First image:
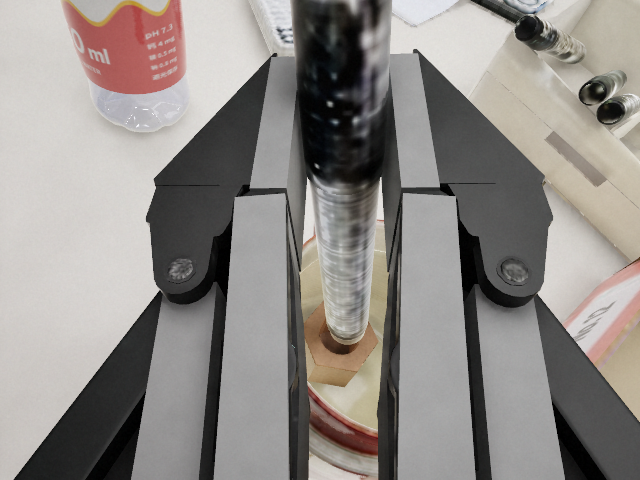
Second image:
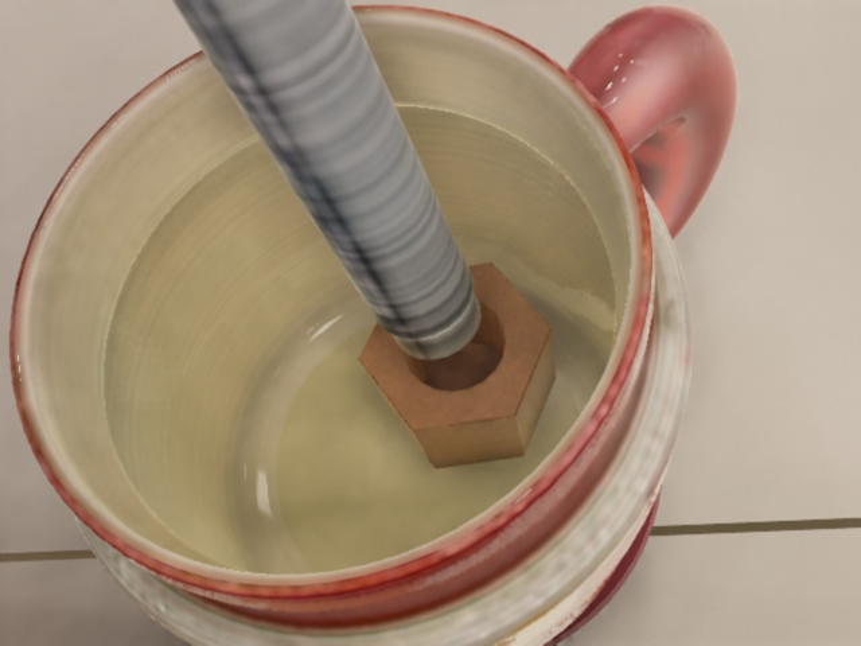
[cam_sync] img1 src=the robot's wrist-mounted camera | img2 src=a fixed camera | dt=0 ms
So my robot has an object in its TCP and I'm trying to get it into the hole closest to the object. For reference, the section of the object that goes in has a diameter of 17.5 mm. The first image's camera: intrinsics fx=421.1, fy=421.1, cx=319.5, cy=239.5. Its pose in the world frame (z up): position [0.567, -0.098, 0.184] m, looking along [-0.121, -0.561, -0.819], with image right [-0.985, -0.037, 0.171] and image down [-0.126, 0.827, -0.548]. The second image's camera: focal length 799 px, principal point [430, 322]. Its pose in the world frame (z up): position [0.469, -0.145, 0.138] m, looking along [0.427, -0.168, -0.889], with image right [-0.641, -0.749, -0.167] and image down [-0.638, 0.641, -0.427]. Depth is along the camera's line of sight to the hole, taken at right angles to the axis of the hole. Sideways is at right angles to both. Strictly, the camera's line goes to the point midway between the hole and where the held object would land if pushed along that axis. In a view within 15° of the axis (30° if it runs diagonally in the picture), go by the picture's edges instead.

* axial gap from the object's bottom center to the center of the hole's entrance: 11.1 mm
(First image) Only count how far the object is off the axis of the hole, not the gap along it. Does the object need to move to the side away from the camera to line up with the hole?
Yes
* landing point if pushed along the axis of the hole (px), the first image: [342, 337]
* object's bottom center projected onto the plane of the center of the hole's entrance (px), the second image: [449, 351]
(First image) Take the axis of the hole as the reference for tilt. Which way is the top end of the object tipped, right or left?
It's tipped left.
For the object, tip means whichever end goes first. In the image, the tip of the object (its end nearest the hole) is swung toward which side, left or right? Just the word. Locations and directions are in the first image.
right
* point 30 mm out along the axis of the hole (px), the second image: [426, 265]
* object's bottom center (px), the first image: [347, 328]
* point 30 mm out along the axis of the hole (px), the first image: [355, 307]
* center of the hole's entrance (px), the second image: [453, 342]
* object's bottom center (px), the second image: [440, 327]
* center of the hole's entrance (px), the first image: [340, 333]
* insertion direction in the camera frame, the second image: [0.17, 0.43, 0.89]
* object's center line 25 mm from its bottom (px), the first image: [346, 304]
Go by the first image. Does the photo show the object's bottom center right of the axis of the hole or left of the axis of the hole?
right
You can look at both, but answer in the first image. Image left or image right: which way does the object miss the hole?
Image right
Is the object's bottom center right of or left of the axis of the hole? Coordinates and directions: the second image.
left
